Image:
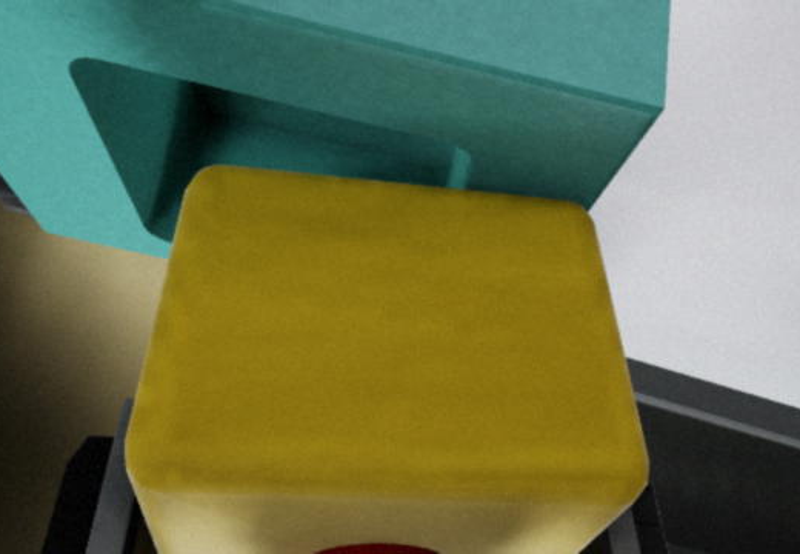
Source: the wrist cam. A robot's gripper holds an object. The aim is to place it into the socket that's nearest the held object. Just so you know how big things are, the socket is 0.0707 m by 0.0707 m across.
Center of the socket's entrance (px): (282, 202)
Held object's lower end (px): (378, 289)
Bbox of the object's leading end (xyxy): [203, 155, 583, 377]
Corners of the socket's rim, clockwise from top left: (57, 49), (480, 150), (423, 299), (149, 238)
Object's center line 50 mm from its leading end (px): (375, 535)
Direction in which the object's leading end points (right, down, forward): [-0.04, -0.79, 0.61]
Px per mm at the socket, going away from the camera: 2.2
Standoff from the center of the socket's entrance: 14.0 mm
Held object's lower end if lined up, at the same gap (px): (264, 262)
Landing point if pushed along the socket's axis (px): (391, 230)
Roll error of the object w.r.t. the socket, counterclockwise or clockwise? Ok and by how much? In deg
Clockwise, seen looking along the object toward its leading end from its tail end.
Clockwise, 1°
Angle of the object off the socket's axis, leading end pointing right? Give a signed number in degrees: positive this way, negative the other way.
-8
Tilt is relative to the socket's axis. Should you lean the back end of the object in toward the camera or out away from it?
away
